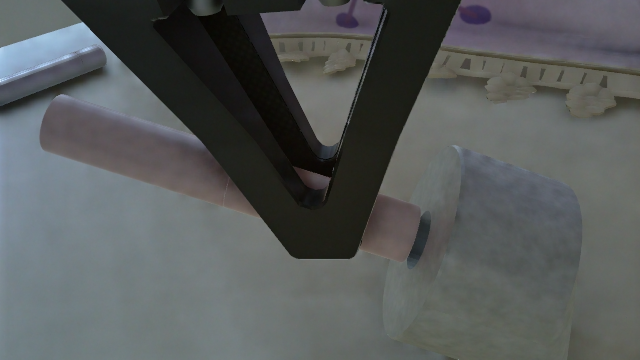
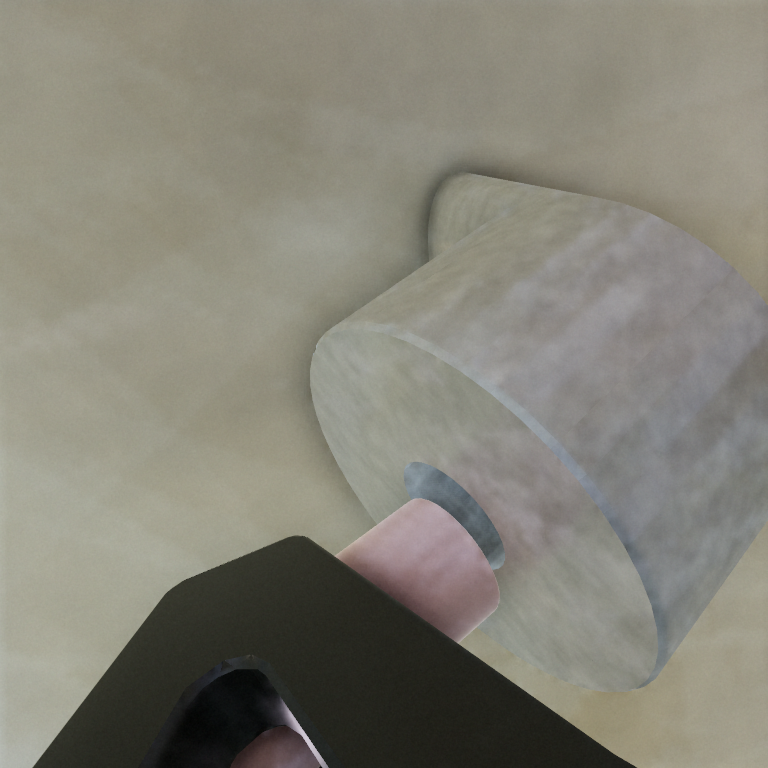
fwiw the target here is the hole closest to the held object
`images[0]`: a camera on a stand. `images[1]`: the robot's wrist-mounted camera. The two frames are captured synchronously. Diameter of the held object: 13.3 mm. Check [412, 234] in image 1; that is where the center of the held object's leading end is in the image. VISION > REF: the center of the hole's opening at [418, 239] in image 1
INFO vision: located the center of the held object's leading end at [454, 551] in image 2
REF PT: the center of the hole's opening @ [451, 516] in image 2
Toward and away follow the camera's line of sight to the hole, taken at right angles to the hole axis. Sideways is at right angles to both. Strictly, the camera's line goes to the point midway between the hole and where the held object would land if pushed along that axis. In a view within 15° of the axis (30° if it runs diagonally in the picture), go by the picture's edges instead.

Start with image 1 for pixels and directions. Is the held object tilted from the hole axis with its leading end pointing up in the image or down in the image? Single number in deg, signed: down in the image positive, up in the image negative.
-1

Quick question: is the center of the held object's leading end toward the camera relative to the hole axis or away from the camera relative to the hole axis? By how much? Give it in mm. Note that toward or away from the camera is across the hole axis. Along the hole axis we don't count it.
toward, 2.6 mm

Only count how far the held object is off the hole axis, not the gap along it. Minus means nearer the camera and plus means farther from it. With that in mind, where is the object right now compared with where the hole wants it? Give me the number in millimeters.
-2.6 mm

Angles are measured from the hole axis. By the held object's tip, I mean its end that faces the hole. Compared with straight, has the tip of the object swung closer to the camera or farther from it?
closer
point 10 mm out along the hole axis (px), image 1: [377, 226]
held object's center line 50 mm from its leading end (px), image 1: [196, 167]
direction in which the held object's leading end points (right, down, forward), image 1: [0.95, 0.30, 0.01]
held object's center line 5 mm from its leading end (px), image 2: [416, 582]
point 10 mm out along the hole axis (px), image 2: [381, 582]
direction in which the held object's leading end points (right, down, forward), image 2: [0.78, -0.48, 0.40]
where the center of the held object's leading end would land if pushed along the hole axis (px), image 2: [470, 535]
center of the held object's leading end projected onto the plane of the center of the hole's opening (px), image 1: [422, 238]

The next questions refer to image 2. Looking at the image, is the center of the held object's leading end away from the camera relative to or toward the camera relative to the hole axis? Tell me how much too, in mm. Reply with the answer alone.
toward, 0.1 mm

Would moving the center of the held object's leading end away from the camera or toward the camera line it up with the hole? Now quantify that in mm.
away, 0.1 mm
